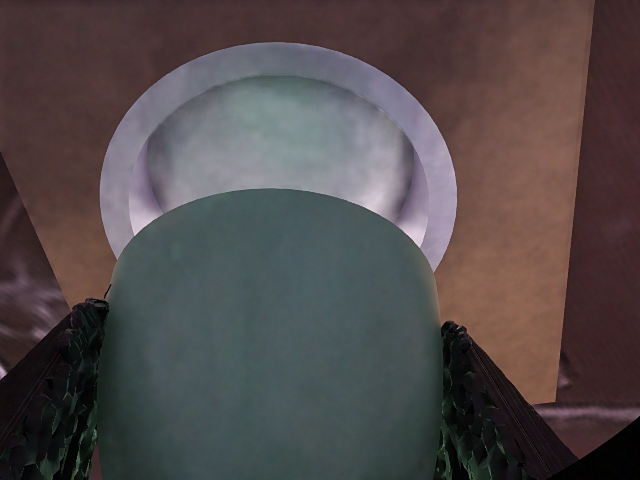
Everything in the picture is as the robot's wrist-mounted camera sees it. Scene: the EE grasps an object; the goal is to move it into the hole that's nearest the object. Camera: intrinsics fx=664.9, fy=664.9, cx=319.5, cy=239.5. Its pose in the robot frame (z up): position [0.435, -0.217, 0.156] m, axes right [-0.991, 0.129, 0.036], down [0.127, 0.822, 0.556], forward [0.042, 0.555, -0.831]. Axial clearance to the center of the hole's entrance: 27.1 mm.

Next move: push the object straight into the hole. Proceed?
No. Swing the object's back end 11° toward the camera, pivoting on its leading end. Move the object 0.004 m toward the camera. Then guide it straight in.

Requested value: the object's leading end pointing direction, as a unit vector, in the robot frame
[-0.04, -0.19, -0.98]

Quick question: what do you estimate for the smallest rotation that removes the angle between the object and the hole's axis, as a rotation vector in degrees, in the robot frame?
[11, -2, 0]

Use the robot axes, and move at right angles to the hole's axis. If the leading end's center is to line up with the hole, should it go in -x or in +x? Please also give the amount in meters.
-x, 0.001 m

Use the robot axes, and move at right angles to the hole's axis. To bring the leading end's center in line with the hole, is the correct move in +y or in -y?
-y

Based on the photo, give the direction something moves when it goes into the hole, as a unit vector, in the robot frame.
[0.00, 0.00, -1.00]
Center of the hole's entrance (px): (280, 217)
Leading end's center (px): (275, 310)
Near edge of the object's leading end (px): (278, 187)
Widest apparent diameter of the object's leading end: 325 px
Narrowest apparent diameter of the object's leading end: 209 px
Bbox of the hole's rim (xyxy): [129, 74, 428, 330]
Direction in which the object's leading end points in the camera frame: [-0.02, -0.70, 0.71]
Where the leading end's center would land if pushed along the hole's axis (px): (277, 231)
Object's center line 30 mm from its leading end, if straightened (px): (271, 437)
